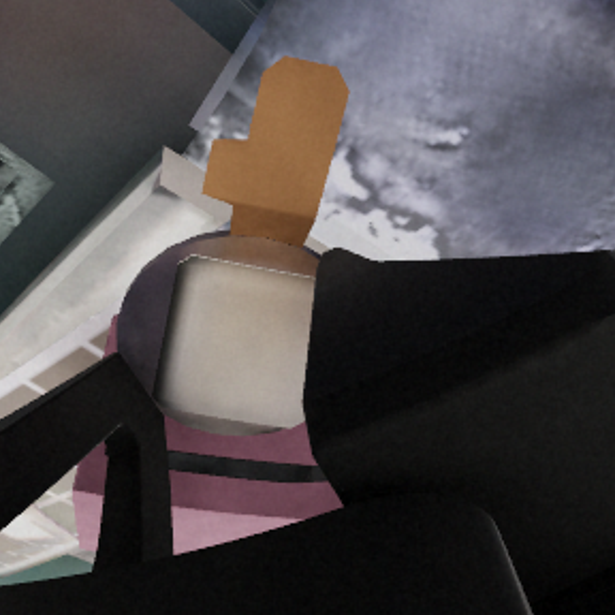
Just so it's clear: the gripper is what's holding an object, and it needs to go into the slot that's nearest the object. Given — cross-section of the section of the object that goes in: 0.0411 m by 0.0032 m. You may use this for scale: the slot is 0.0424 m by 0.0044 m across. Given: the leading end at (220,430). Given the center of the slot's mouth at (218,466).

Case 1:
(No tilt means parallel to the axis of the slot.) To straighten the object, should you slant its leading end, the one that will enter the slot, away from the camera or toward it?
away
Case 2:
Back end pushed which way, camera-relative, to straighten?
Toward the camera.
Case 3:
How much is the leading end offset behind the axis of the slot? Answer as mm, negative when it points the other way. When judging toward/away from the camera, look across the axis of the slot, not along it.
-6.8
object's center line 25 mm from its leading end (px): (243,324)
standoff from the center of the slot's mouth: 26.8 mm
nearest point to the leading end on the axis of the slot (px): (235,403)
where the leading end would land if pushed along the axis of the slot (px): (204,490)
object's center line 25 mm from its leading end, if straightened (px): (239,351)
